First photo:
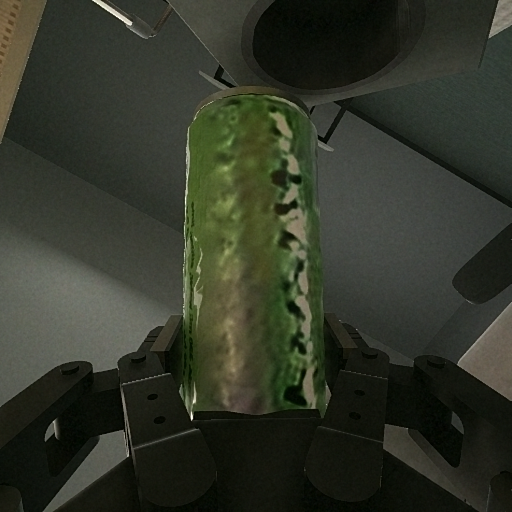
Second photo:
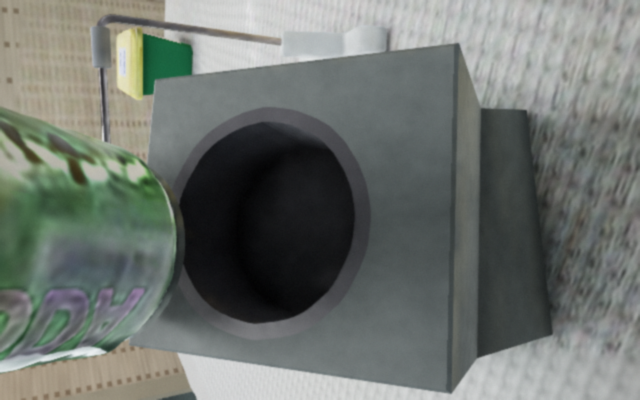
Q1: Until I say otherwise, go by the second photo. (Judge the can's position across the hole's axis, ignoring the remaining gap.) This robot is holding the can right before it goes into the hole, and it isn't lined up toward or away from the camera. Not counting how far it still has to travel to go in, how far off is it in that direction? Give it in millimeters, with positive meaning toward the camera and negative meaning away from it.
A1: -36.3 mm

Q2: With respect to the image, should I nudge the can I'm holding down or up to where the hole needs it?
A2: up

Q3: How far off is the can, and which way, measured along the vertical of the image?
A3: 12.9 mm toward the bottom

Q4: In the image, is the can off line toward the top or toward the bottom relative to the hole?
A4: Toward the bottom
